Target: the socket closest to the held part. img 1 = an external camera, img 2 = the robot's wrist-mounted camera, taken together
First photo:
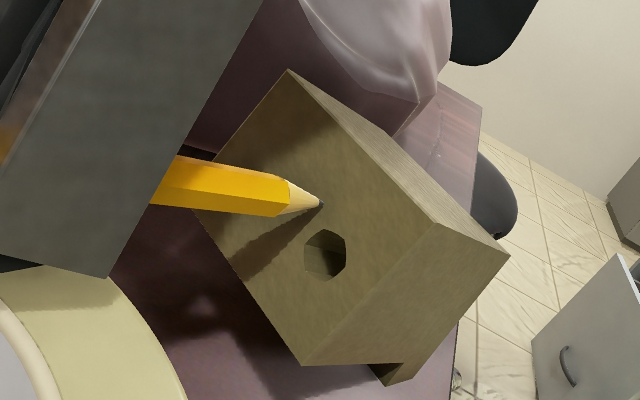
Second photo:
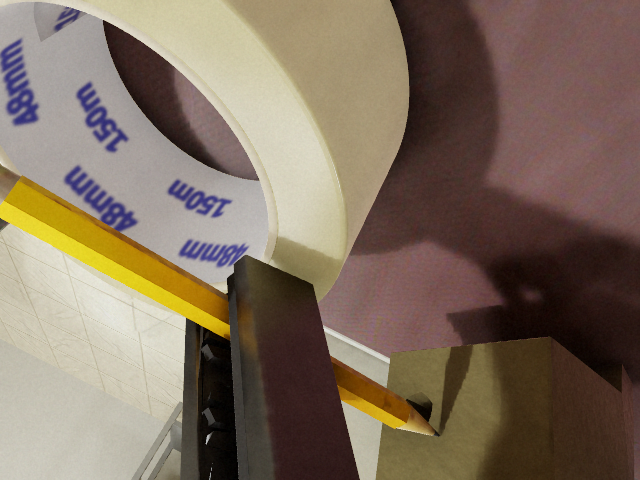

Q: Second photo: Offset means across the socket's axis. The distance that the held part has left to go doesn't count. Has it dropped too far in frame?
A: Yes
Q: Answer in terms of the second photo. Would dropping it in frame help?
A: No
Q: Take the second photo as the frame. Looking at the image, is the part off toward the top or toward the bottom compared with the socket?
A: It's off toward the bottom of the image.
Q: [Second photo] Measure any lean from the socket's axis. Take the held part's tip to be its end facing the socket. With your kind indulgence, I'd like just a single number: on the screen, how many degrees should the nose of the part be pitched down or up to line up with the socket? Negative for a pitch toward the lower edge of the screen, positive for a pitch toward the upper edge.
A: +3.7°
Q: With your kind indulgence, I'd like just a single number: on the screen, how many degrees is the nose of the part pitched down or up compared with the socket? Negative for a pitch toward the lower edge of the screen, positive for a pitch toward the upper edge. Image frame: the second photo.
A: -3.7°
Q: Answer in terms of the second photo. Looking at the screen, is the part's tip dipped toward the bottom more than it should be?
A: Yes
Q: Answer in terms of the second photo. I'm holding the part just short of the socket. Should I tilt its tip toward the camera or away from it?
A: Away from the camera.
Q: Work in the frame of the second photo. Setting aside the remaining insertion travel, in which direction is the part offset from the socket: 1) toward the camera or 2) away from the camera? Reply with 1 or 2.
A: 1
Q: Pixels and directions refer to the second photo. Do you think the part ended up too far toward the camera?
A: Yes
